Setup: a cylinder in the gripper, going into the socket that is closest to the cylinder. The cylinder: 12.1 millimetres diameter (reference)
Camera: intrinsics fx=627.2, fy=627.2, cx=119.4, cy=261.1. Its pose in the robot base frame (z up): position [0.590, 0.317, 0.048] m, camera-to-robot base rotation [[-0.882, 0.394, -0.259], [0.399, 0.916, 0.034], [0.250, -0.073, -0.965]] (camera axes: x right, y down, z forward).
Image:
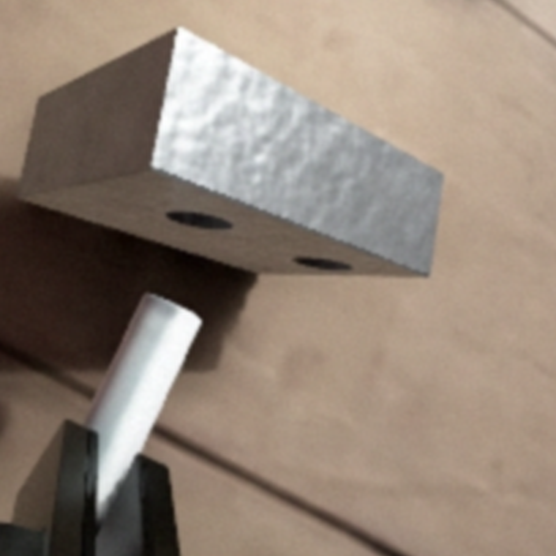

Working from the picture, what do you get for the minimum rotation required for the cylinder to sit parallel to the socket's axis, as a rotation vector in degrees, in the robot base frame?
[3, -2, 14]
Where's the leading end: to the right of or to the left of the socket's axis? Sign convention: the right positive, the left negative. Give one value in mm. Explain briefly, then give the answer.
Leading end at (173, 306), socket at (198, 220)
Gap along the axis ≈ 18.5 mm
Pushed straight in, it lands at (190, 214)
Its miss has a component of 9.3 px to the left
Scale that way ≈ 4.99 px/mm
Offset = 9.3 / 4.99 = 1.9 mm
So: -1.9
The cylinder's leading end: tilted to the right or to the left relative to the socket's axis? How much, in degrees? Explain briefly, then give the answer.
Leading end at (173, 306)
30 mm back along its center line: (105, 449)
If it were straight, that would be at (144, 462)
The difference has a component of 40.4 px to the left
At about 5.31 px/mm, that's 40.4 / 5.31 = 7.6 mm
Its tail end leans asin(7.6 / 30) = 15° that way, so its leading end points to the right
So: Right, 15 degrees
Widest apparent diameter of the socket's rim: 68 px
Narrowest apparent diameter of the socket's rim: 14 px
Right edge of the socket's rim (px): (233, 226)
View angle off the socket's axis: 78 degrees
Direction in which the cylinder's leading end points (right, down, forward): [0.44, -0.89, 0.11]
